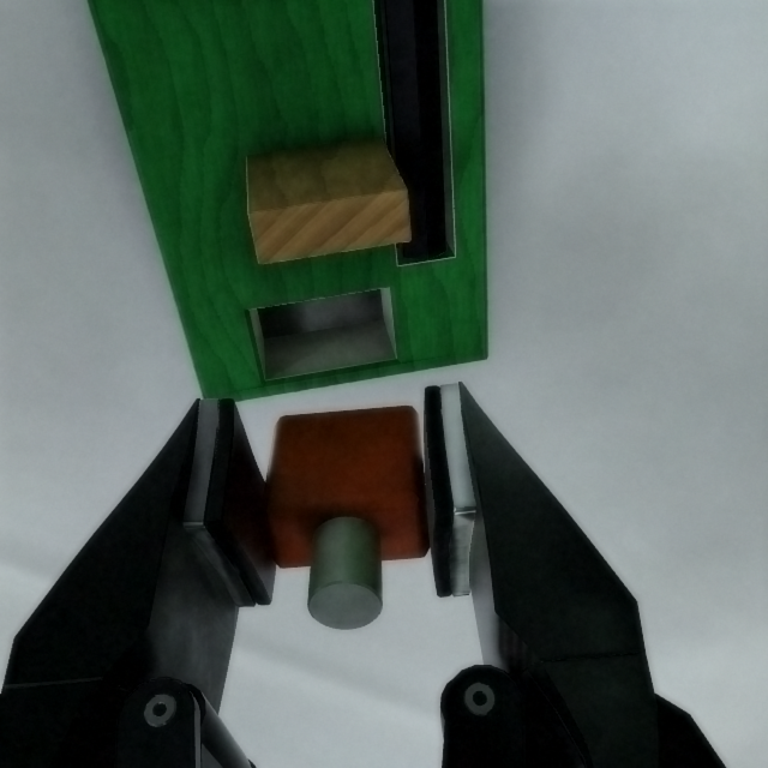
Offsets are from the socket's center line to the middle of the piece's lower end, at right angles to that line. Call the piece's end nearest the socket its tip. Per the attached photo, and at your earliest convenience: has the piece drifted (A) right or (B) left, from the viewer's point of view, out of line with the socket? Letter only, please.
A
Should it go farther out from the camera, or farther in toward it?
Farther in toward the camera, 7.2 mm.
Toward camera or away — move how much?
7.2 mm toward the camera.
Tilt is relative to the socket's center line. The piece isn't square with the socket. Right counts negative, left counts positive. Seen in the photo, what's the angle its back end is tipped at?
8°
